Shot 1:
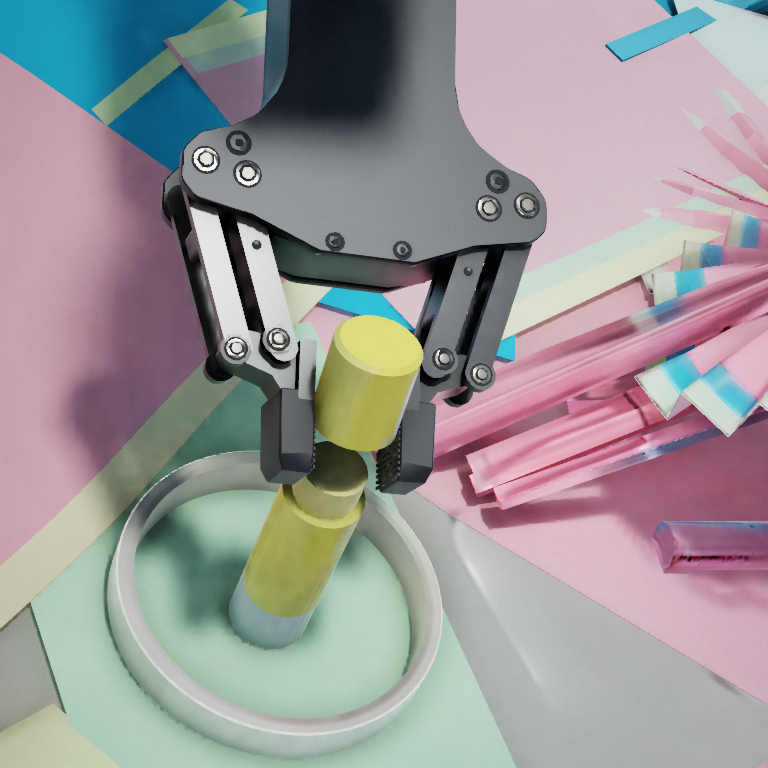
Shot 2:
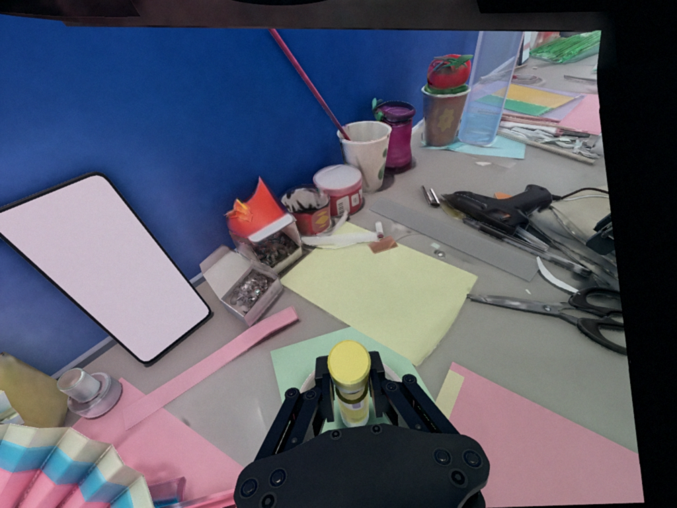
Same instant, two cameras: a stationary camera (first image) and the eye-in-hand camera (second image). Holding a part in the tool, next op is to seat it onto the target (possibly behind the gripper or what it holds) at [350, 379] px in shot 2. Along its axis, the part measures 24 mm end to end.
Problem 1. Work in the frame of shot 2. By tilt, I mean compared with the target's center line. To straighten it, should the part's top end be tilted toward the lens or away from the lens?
Away from the lens, 9.6 degrees.
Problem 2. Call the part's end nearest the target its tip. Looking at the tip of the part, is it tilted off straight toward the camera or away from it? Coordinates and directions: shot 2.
Away
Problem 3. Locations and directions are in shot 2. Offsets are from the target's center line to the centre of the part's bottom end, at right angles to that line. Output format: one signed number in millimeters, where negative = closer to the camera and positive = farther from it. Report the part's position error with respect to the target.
-2
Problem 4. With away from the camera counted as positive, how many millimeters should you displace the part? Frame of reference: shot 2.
2 mm
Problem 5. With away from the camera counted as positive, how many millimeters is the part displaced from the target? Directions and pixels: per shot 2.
-2 mm
